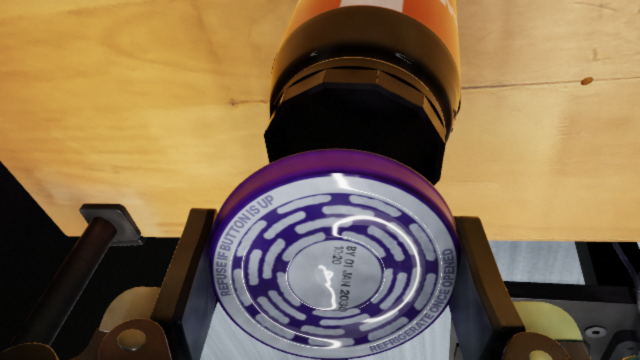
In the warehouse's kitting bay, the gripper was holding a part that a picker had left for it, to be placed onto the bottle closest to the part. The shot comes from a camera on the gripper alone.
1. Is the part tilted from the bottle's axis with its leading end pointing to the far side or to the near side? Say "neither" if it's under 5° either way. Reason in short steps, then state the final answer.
Leading end at x=334, y=255
10 mm back along its center line: x=335, y=281
If it were straight, that would be at x=328, y=286
The difference has a component of 5.3 px to the near side
At about 2.09 px/mm, that's 5.3 / 2.09 = 2.5 mm
Its back end leans asin(2.5 / 10) = 14° that way, so its leading end points to the far side
Answer: far side
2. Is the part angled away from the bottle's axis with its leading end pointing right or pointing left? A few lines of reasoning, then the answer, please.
Leading end at x=334, y=255
10 mm back along its center line: x=335, y=281
If it were straight, that would be at x=328, y=286
The difference has a component of 5.5 px right
At about 3.89 px/mm, that's 5.5 / 3.89 = 1.4 mm
Its back end leans asin(1.4 / 10) = 8° that way, so its leading end points left
Answer: left
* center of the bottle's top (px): x=352, y=157
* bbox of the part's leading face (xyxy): [211, 147, 456, 337]
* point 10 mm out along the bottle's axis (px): x=348, y=179
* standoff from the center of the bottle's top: 39.1 mm
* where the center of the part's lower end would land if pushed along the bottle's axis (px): x=351, y=158
